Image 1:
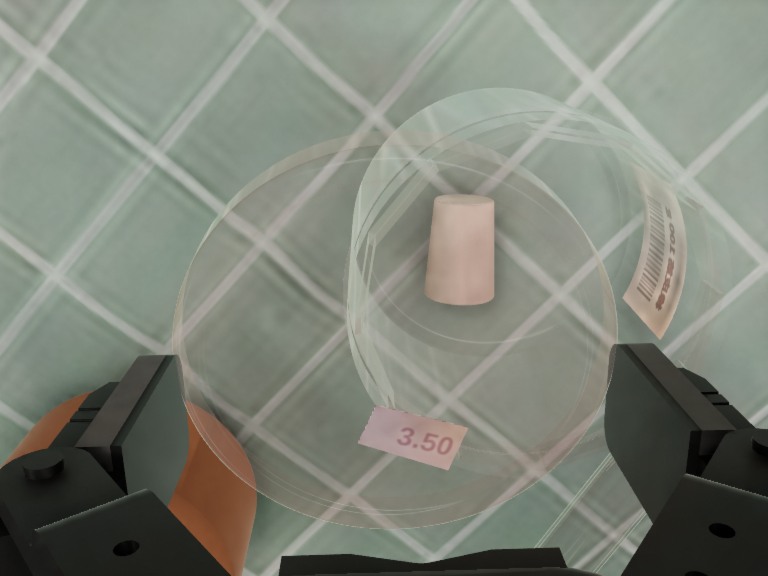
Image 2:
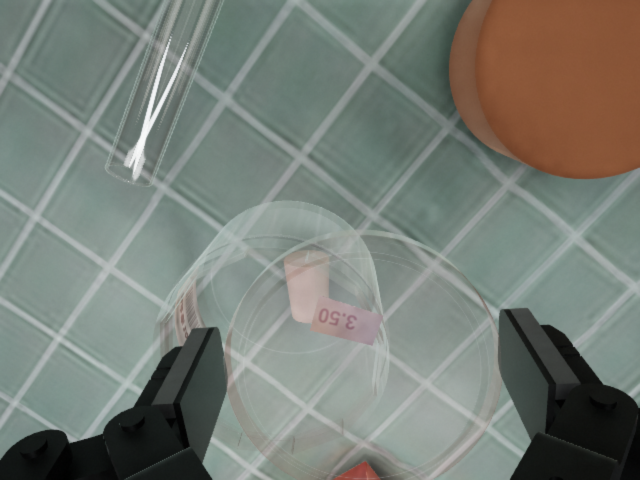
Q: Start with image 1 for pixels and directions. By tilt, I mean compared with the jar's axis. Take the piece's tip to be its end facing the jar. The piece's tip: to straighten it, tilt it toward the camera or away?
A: Away, by 6.0°.
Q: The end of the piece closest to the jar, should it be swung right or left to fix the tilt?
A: It should be swung left.
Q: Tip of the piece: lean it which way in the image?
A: Left
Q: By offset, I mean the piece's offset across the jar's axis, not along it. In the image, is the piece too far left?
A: Yes
